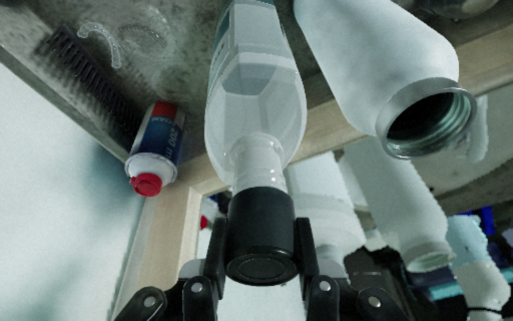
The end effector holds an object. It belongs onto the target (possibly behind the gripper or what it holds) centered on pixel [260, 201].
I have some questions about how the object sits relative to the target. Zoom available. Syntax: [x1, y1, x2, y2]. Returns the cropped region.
[180, 130, 350, 300]
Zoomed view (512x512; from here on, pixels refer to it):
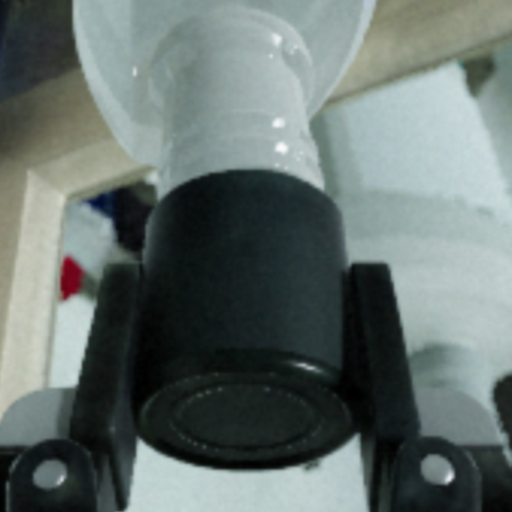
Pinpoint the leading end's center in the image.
(245, 233)
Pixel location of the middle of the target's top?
(242, 215)
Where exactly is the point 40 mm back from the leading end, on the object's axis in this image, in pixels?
(245, 420)
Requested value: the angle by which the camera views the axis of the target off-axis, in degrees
54 degrees
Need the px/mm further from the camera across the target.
2.8
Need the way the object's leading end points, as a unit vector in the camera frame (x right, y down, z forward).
[0.02, -0.67, 0.74]
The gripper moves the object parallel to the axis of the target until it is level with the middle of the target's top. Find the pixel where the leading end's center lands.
(243, 213)
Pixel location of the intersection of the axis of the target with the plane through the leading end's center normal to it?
(244, 236)
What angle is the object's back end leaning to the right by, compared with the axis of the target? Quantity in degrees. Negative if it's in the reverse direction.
-5
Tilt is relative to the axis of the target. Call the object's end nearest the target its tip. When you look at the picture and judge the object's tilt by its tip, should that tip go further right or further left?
The tip should go further left.
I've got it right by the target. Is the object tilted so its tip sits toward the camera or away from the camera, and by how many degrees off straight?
Tip away from the camera, 3°
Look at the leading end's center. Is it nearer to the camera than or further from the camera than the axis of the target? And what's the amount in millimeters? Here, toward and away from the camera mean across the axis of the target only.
Nearer, 0.8 mm
